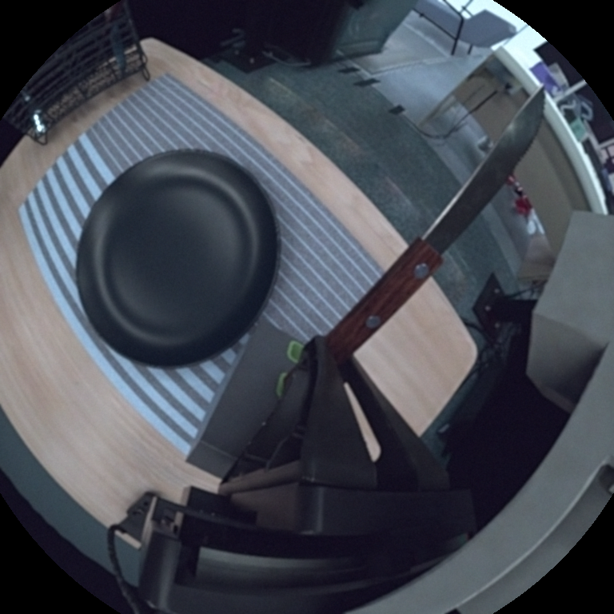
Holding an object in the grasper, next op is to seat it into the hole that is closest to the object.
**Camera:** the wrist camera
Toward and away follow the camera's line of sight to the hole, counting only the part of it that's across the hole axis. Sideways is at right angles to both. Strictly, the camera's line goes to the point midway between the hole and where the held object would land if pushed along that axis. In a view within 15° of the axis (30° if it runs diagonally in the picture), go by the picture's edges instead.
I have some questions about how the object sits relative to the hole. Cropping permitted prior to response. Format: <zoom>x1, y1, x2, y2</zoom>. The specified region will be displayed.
<zoom>220, 310, 370, 460</zoom>
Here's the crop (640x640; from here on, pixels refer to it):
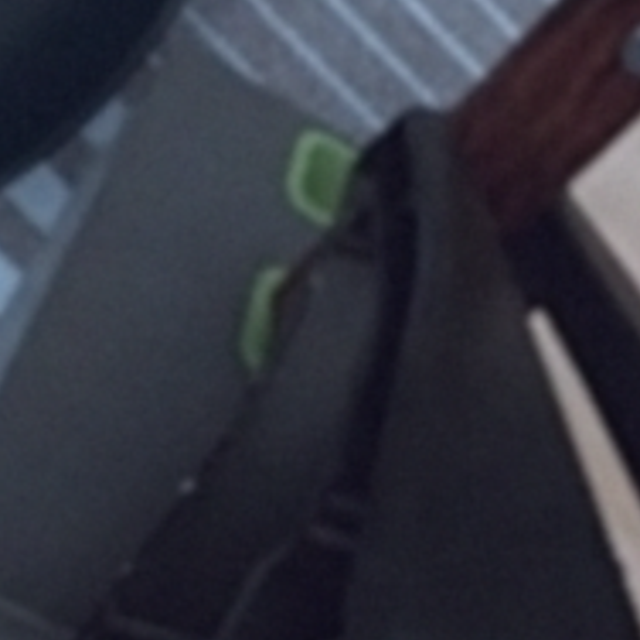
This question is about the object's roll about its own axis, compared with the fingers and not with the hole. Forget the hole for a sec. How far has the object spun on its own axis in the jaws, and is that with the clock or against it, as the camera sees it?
5.2 degrees against the clock
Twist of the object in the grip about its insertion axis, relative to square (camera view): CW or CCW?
CCW
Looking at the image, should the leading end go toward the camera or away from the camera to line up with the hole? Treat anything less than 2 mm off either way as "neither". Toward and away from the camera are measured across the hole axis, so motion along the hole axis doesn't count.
away
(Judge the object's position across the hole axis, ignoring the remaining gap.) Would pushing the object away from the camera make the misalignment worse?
No
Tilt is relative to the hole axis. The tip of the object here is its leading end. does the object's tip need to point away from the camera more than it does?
no
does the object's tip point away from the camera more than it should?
yes
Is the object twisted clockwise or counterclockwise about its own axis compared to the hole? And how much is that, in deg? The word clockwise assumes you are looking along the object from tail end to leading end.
13.0° counterclockwise
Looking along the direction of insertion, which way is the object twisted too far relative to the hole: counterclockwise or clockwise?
counterclockwise
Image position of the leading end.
[311, 335]
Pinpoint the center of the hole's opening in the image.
[326, 348]
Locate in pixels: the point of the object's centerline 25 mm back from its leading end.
[421, 233]
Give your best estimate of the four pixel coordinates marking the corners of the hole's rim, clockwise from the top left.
[275, 273], [393, 337], [380, 426], [250, 360]
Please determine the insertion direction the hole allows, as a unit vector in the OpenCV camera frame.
[-0.54, 0.71, 0.45]
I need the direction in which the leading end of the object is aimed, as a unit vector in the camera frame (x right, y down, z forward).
[-0.54, 0.67, 0.52]
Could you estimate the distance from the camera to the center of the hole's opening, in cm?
14.8 cm
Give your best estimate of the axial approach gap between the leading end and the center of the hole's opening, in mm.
6.5
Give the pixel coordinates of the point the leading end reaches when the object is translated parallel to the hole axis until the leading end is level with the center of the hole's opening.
[286, 360]
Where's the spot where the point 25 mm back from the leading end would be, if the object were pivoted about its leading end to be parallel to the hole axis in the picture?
[422, 221]
